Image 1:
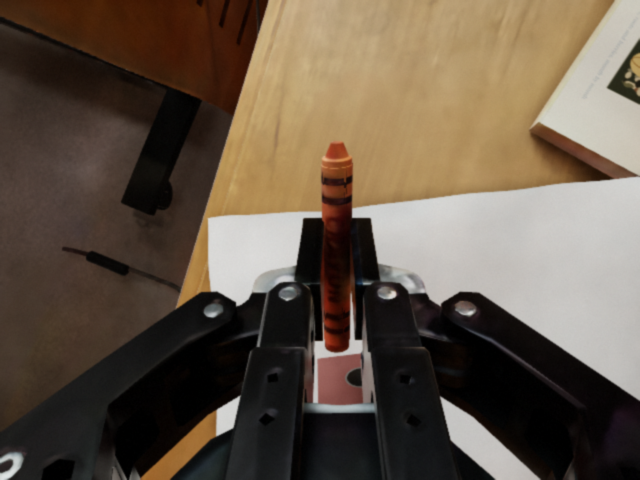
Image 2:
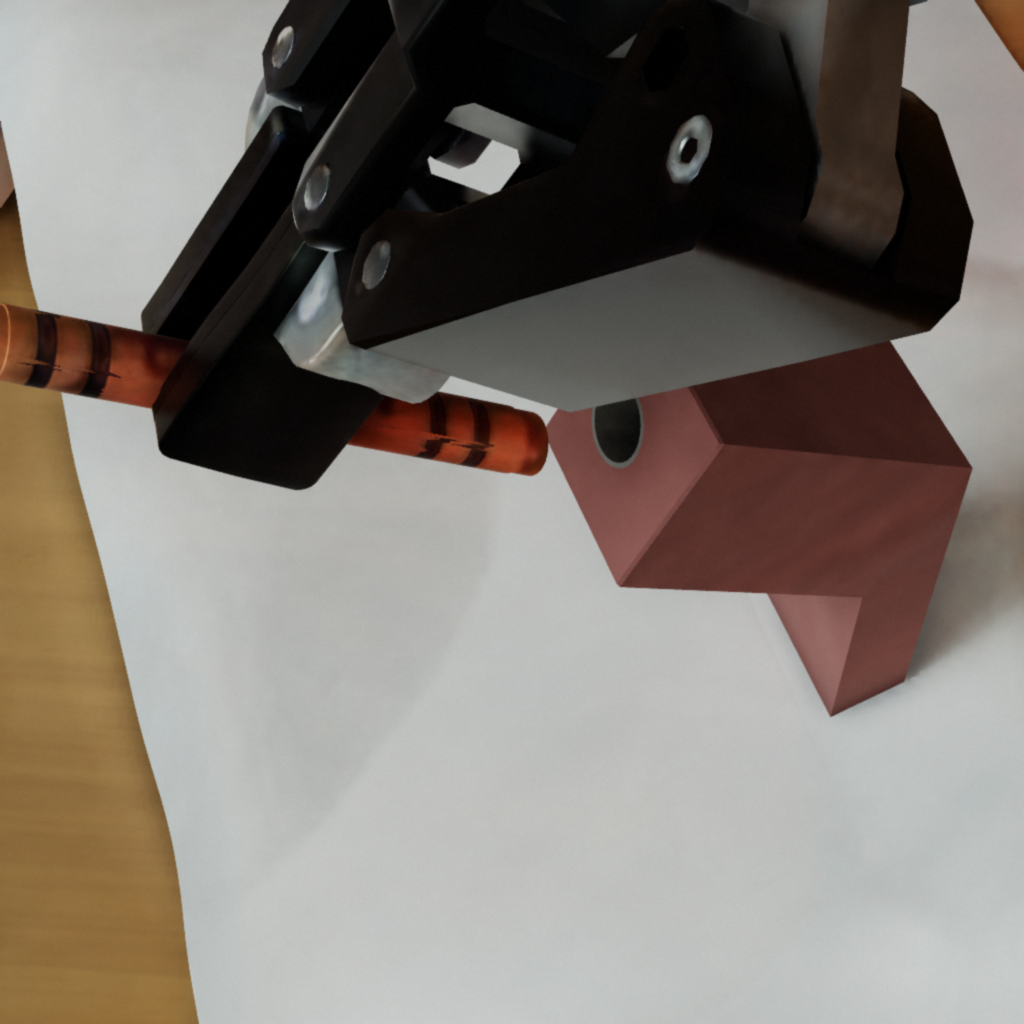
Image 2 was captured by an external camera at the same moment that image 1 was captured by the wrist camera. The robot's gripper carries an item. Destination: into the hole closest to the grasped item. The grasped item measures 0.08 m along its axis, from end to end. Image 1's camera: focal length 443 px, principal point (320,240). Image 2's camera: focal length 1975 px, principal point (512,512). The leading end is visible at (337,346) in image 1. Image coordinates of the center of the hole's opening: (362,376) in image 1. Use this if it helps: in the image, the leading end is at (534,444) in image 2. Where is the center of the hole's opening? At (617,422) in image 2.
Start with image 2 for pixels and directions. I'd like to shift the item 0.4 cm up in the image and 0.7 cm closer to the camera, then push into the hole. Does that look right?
No. That move goes the wrong way. Swing the item's back end 5° down in the image and 5° closer to the camera, pivoting on its leading end. Move the item 0.4 cm up in the image and 0.7 cm farther from the camera. Then guide it straight in.
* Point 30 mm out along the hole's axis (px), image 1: (354,317)
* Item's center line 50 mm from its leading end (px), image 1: (336,231)
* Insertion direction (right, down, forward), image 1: [0.14, 0.89, 0.44]
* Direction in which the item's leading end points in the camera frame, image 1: [0.02, 0.89, 0.45]
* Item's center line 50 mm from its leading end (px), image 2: (185,377)
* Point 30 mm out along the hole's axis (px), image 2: (438,404)
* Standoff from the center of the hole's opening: 1.9 cm
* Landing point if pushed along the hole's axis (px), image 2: (644,454)
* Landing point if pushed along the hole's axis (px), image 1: (342,382)
